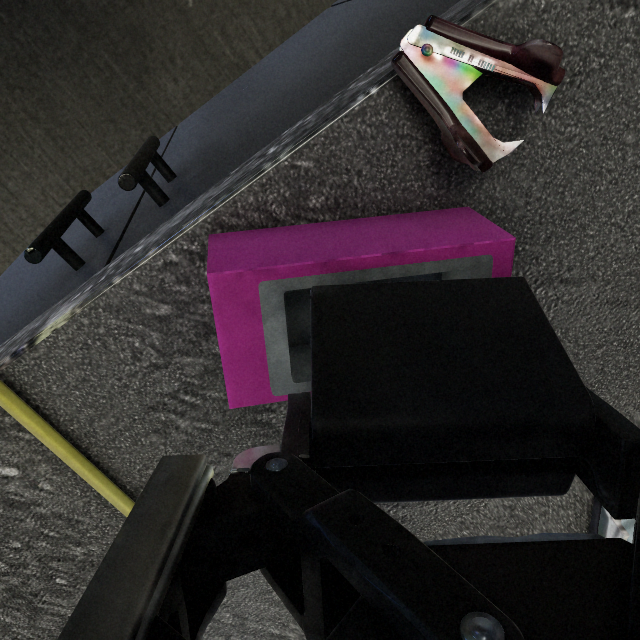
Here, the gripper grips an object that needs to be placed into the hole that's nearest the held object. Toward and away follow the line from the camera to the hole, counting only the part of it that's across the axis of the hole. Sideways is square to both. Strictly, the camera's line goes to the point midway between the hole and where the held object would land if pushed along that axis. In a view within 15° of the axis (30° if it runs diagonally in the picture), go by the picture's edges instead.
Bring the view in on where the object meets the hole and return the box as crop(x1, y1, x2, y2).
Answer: crop(250, 150, 620, 520)
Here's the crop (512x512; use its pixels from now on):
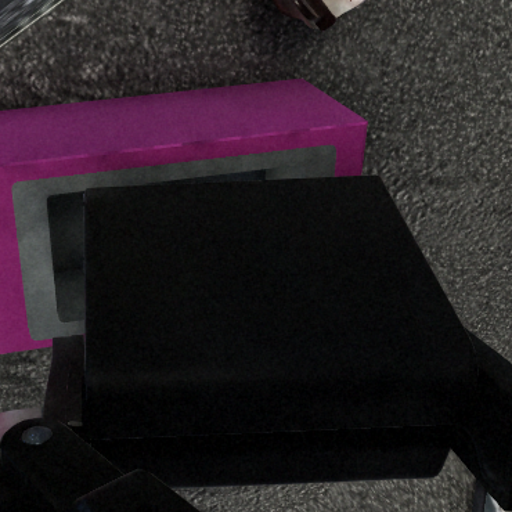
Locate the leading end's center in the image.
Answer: (226, 244)
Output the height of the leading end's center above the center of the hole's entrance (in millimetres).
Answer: 19
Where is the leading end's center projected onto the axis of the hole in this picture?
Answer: (199, 279)
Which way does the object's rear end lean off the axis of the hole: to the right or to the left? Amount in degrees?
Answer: 13° left
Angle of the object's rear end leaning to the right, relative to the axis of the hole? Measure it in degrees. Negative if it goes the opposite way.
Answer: -13
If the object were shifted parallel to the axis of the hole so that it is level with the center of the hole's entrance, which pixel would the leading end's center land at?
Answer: (204, 212)
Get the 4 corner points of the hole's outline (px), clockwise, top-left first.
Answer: (45, 195), (306, 163), (296, 289), (58, 323)
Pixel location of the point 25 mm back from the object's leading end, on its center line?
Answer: (244, 314)
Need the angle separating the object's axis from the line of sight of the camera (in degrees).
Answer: 41
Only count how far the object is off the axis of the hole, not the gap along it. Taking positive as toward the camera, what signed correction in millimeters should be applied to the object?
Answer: -5 mm
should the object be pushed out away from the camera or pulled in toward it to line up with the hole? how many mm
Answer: pushed out away from the camera, 5 mm
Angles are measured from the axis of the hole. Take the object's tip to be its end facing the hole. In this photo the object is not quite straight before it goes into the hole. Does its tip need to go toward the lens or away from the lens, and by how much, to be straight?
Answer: Away from the lens, 6°
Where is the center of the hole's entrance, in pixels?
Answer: (179, 245)
